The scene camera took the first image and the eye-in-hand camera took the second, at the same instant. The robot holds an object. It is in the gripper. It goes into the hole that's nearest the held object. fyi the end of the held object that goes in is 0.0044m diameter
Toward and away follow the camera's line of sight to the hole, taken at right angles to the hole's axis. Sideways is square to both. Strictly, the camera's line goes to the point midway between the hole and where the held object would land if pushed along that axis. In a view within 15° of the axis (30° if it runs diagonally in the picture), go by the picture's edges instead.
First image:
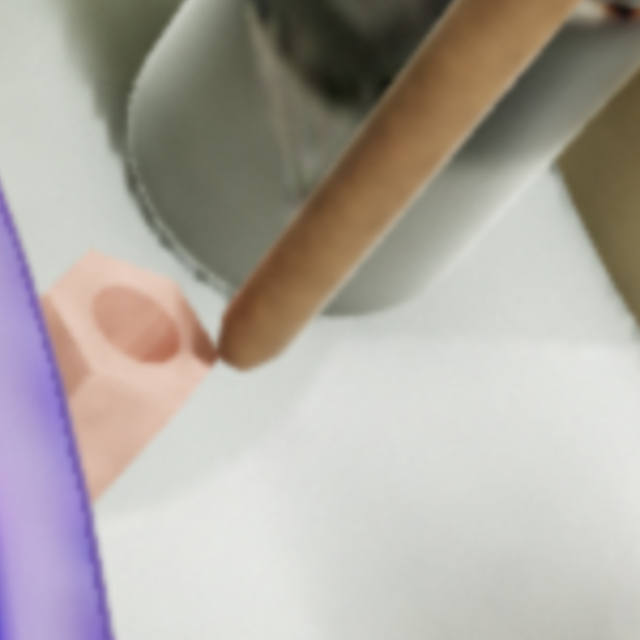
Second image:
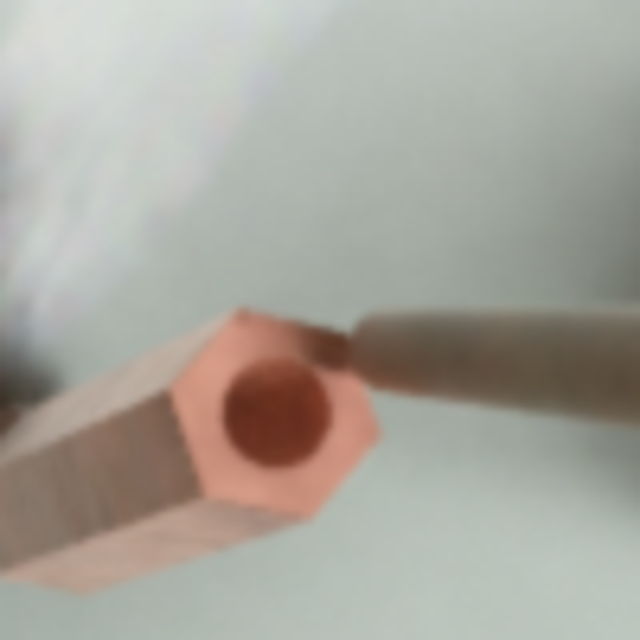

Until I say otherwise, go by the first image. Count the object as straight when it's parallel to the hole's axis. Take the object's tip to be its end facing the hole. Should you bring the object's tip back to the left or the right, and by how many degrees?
The left, 3°
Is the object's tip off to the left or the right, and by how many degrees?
The right, 3°
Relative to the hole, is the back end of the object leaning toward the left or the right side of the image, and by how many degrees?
Toward the left side, 3 degrees
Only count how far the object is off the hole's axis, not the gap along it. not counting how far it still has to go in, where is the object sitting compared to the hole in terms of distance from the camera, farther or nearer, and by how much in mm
farther, 1.5 mm
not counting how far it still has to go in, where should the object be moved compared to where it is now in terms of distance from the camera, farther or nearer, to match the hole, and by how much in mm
nearer, 1.5 mm
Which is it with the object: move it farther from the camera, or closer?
Move it closer to the camera, 1.5 mm.
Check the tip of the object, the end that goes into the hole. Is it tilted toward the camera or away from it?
Away from it
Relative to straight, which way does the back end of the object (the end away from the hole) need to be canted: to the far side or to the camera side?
Far side
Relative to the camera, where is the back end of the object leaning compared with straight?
Toward the camera
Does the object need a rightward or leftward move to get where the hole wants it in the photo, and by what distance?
Leftward, 5.0 mm
